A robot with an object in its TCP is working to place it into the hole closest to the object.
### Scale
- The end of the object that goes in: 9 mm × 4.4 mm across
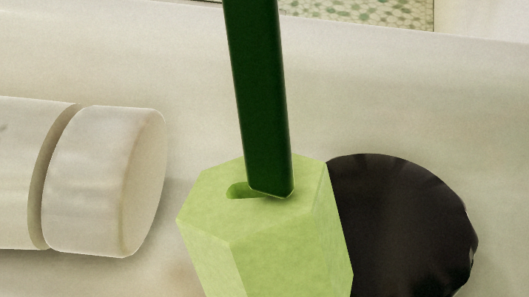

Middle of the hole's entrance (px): [250, 189]
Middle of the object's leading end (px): [271, 190]
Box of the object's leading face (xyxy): [248, 180, 295, 201]
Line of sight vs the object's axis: 52°
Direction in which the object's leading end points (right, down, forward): [0.11, 0.83, 0.55]
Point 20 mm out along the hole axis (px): [222, 100]
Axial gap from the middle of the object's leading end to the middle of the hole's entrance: 1 mm
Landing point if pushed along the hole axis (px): [272, 194]
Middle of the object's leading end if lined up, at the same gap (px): [249, 186]
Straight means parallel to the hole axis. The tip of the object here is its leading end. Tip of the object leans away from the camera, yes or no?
Yes
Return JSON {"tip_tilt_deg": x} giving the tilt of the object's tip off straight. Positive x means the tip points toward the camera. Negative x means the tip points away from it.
{"tip_tilt_deg": -5}
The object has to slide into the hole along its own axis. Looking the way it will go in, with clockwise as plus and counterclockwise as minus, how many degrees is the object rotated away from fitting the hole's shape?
+17°
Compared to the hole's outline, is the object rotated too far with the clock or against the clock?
with
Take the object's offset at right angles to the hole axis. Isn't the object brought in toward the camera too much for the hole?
Yes
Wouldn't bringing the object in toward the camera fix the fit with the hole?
No
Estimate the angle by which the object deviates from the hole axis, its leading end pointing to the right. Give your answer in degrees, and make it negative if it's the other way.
-8
